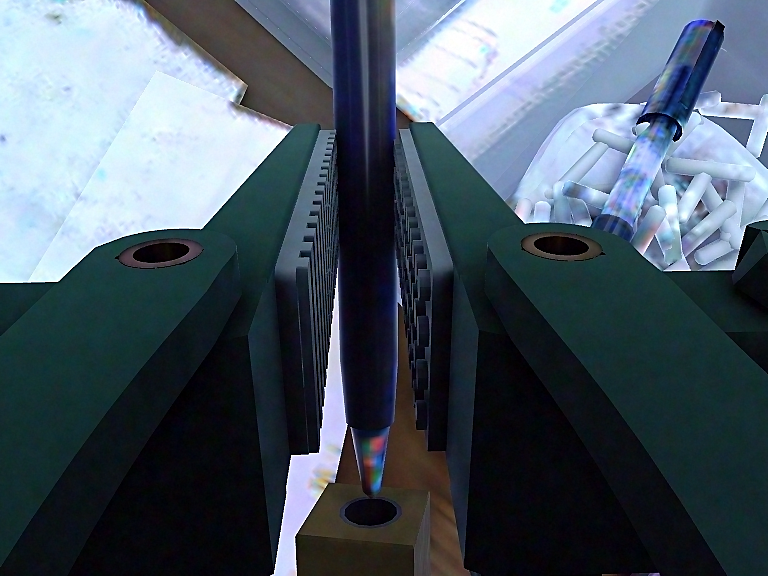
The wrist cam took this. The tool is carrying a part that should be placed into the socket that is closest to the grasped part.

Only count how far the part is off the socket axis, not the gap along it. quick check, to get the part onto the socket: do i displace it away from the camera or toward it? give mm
toward the camera, 1.7 mm
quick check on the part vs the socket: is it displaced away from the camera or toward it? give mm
away from the camera, 1.7 mm
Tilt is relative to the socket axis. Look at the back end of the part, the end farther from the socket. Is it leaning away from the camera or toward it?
Toward it
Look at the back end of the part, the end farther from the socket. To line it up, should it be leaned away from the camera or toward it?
Away
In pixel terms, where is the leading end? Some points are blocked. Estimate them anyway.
[371, 496]
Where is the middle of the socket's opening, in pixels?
[370, 511]
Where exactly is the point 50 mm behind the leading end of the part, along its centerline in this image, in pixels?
[367, 275]
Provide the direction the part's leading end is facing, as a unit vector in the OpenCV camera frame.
[0.01, 0.97, 0.24]
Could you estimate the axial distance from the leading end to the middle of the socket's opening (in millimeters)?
2.5 mm
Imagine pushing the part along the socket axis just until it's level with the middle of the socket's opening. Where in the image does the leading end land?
[371, 507]
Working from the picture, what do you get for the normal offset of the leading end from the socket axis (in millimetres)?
1.7 mm
